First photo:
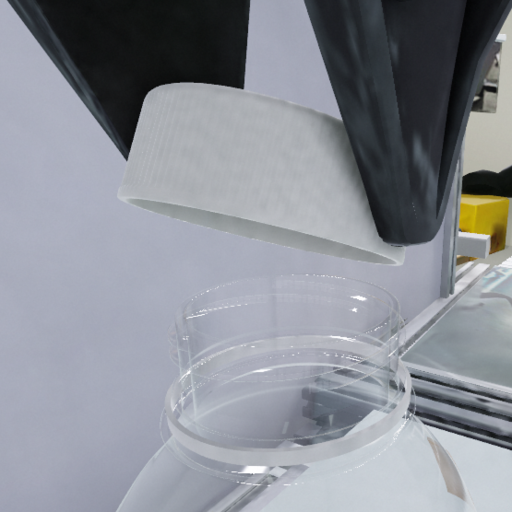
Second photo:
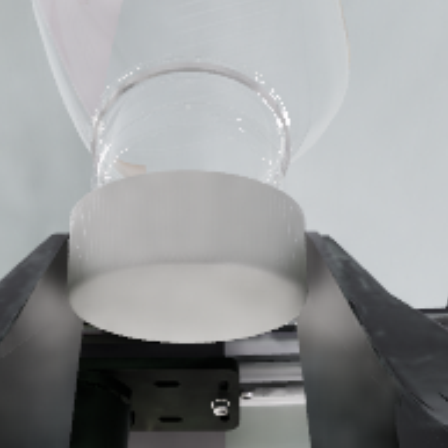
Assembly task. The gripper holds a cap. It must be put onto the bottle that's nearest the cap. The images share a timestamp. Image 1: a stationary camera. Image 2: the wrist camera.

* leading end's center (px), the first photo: (272,236)
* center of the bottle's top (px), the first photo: (294,303)
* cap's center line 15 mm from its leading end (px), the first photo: (293,147)
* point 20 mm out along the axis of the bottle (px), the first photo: (291,189)
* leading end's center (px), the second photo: (187,227)
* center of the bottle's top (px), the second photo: (189,200)
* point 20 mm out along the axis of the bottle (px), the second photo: (187,273)
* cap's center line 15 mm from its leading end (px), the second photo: (187,304)
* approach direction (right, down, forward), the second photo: [0.02, -0.58, 0.81]
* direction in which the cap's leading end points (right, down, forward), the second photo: [0.01, -0.85, 0.53]
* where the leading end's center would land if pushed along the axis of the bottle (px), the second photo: (188,182)
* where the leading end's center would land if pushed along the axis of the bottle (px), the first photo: (275,311)

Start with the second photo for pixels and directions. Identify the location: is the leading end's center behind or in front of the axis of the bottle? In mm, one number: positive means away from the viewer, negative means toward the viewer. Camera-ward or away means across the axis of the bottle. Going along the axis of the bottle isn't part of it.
-4.7

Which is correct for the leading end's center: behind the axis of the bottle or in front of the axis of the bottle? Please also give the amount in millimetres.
in front, 4.7 mm

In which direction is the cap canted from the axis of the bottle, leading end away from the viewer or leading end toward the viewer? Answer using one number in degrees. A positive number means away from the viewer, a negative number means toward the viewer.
-22

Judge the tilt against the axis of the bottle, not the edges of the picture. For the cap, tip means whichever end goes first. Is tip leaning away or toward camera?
toward

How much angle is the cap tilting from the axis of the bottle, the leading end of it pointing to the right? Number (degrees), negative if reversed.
-1

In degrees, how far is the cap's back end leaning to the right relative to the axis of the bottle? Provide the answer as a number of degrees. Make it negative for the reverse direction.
1
